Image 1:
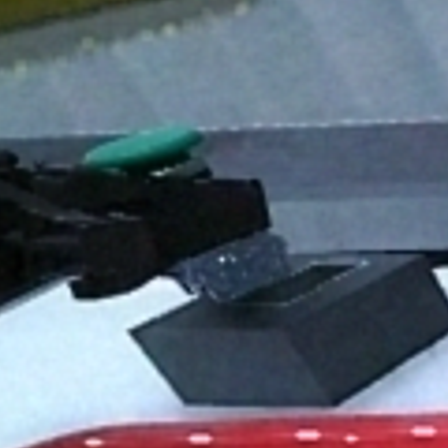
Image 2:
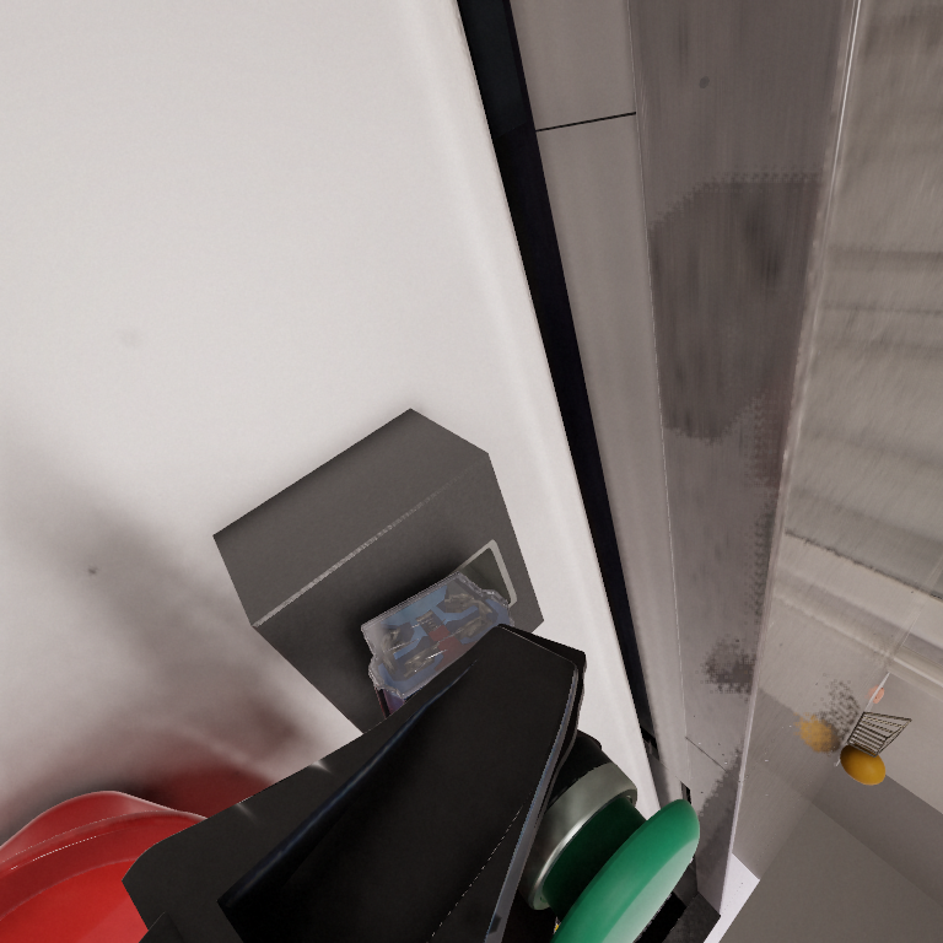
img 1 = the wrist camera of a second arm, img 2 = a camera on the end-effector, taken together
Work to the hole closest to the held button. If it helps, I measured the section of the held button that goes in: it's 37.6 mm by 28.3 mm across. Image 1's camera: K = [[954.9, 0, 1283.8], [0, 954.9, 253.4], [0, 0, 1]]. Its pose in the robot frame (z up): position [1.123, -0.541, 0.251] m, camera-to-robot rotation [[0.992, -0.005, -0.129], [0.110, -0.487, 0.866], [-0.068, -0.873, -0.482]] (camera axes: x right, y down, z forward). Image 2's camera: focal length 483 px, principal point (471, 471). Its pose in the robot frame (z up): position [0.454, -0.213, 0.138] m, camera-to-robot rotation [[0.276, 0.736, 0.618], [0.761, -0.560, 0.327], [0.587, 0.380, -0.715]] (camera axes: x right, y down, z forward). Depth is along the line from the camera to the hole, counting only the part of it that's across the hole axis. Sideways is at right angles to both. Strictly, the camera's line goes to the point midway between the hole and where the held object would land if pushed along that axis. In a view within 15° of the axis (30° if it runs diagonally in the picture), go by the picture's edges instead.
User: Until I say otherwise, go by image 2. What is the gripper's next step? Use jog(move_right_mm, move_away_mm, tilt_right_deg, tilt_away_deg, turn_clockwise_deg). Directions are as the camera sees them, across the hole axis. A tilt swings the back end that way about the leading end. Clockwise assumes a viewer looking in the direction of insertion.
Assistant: jog(10.8, 14.9, 1, 0, -13)
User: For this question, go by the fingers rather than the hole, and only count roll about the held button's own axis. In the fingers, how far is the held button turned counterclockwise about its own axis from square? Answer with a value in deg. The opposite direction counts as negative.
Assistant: -9
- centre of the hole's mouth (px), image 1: (300, 282)
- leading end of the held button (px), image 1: (242, 284)
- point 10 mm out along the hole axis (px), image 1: (289, 265)
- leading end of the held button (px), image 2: (419, 631)
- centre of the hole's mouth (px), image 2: (455, 614)
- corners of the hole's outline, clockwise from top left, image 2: (385, 631), (490, 545), (512, 601), (421, 681)
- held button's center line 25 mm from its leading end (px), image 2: (471, 697)
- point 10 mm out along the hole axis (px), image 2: (474, 634)
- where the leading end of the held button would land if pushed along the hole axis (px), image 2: (407, 617)
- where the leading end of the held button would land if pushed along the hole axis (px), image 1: (250, 295)
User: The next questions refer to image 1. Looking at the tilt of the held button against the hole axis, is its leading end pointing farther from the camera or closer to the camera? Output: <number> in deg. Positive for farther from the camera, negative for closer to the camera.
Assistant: 1
